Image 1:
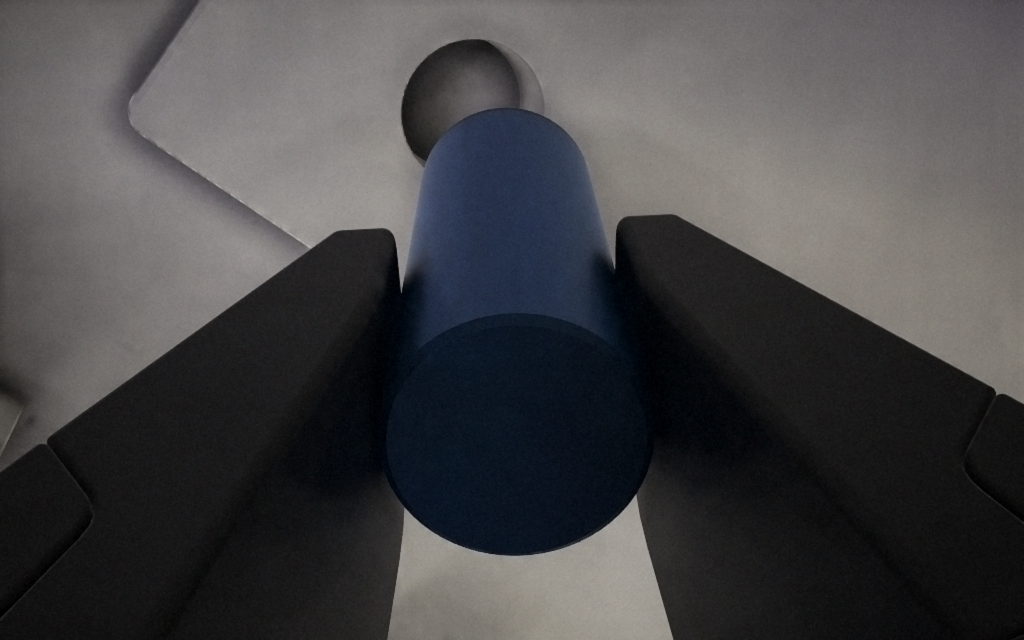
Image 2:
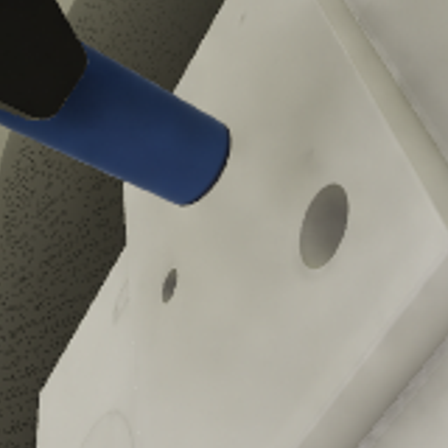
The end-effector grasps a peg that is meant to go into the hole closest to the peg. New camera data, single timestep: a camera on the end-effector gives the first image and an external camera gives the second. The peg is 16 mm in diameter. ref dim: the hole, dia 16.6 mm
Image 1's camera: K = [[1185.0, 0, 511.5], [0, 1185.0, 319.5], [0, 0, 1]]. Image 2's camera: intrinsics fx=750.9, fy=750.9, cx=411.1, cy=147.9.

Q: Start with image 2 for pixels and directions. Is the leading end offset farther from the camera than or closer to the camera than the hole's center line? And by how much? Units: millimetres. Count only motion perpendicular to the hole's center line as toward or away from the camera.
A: 1.5 mm closer
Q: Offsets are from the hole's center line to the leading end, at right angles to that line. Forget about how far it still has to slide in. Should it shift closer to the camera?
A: No
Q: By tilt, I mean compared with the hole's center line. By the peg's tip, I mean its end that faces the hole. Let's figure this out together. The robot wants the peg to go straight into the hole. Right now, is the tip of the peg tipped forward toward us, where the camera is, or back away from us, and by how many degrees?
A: Back away from us, 10 degrees.
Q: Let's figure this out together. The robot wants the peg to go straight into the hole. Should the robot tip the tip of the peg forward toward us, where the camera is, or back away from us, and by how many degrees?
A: Forward toward us, 10 degrees.
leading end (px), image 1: [505, 189]
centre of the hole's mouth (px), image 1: [474, 113]
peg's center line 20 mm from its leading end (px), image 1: [509, 265]
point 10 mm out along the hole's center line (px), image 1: [490, 124]
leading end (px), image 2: [201, 164]
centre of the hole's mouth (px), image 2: [322, 225]
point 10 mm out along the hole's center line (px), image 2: [277, 211]
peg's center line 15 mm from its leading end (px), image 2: [125, 125]
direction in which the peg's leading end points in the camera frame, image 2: [0.61, 0.42, 0.67]
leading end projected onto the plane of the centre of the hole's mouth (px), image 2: [332, 206]
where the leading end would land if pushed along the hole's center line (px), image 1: [457, 147]
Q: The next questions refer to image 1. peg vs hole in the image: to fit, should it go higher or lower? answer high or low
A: high
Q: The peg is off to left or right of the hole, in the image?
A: Left
